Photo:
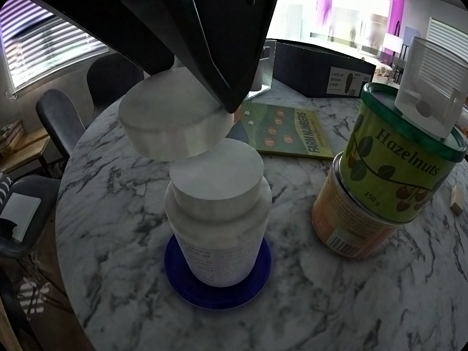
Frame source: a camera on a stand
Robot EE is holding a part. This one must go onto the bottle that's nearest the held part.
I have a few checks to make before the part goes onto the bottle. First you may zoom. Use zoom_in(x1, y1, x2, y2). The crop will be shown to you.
zoom_in(90, 0, 360, 270)
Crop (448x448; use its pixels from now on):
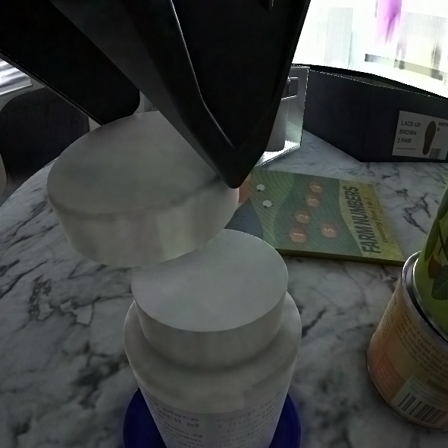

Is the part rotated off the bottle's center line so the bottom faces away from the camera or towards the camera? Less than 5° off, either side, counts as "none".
Away

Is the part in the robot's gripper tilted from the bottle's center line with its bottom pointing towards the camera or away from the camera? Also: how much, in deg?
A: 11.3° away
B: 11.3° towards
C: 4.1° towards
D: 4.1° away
A

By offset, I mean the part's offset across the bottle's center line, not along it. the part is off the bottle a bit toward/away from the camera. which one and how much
away, 14.2 mm

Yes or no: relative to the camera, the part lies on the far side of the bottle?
Yes

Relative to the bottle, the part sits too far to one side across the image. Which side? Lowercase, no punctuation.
left

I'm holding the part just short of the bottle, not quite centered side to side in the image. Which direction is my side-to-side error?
Leftward.

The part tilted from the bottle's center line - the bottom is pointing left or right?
Right

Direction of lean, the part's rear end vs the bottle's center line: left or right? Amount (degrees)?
Left, 3.4°
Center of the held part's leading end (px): (149, 199)
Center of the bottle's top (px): (209, 270)
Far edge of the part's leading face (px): (149, 154)
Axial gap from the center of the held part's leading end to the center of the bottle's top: 14.6 mm
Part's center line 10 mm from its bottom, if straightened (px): (144, 163)
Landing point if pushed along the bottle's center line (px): (156, 244)
